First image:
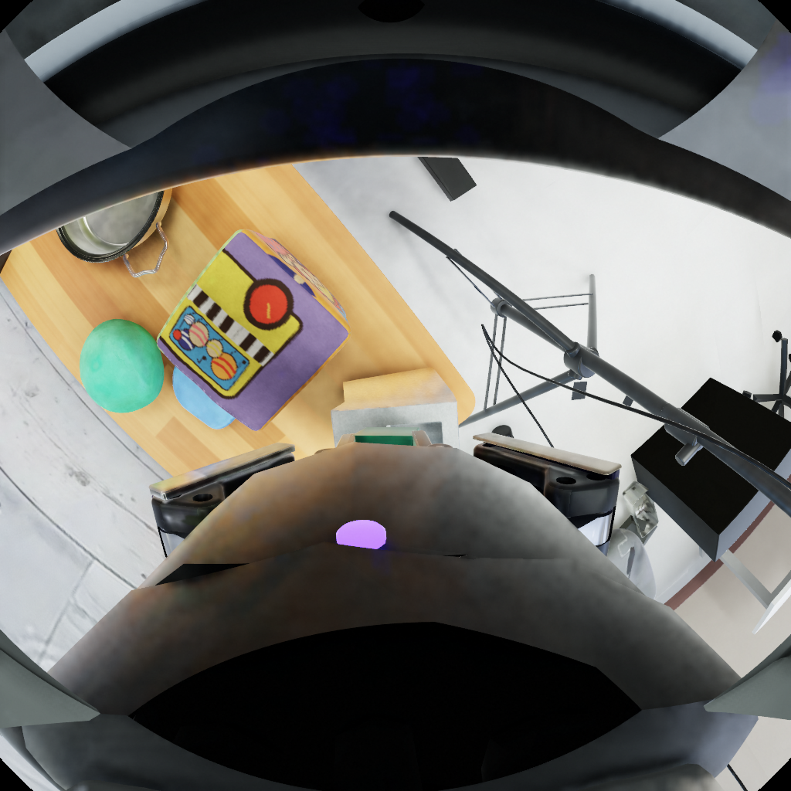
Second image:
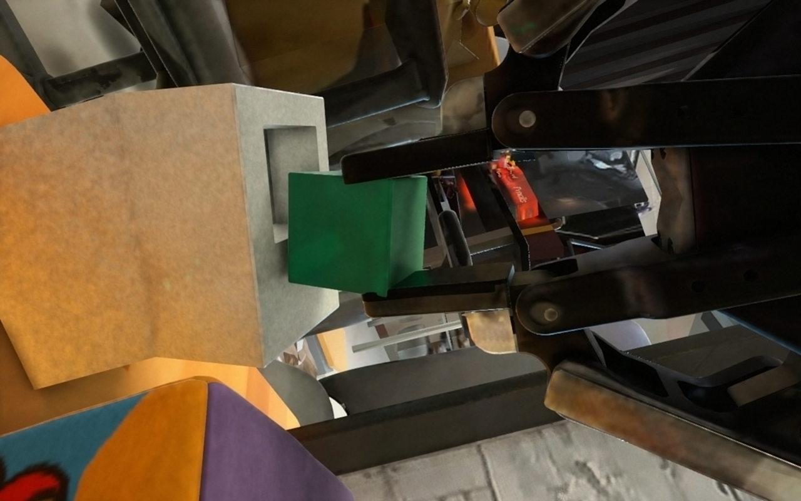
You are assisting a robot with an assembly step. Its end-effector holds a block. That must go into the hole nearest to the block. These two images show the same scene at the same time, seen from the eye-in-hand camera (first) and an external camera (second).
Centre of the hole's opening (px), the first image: (416, 449)
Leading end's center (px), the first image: (393, 453)
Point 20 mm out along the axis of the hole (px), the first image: (414, 460)
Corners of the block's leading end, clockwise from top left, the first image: (366, 426), (419, 426), (420, 478), (368, 477)
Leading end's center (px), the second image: (314, 222)
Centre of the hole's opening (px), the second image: (297, 180)
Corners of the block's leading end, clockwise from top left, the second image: (286, 171), (338, 170), (337, 263), (287, 283)
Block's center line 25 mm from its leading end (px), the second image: (394, 230)
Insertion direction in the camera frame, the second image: [-0.96, -0.02, 0.29]
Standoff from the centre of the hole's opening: 4.7 mm
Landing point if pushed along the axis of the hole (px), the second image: (300, 222)
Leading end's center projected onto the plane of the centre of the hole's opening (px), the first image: (394, 450)
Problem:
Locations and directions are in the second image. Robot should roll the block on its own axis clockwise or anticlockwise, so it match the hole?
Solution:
anticlockwise
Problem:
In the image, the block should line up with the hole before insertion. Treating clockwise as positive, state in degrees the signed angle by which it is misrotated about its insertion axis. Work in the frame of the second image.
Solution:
+3°
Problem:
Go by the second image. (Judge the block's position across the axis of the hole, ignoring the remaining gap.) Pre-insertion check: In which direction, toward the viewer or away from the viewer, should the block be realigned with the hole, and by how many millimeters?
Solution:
Toward the viewer, 1.2 mm
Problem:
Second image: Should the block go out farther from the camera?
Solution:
No
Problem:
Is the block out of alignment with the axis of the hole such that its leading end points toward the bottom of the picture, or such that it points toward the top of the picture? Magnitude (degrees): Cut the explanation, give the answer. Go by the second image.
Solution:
Up, 4°
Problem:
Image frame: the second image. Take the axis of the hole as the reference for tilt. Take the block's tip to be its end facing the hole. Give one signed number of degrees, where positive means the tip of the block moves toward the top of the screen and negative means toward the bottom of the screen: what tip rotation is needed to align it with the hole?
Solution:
-4
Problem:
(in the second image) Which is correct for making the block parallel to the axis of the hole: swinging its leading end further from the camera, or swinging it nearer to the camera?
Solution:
Nearer
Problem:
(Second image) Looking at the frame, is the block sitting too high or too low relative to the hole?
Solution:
Too low
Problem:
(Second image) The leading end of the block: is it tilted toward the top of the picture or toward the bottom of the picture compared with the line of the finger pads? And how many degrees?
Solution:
Up, 12°
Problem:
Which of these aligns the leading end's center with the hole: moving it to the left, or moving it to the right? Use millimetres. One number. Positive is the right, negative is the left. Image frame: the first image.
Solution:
11.7
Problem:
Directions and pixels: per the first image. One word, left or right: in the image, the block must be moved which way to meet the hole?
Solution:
right
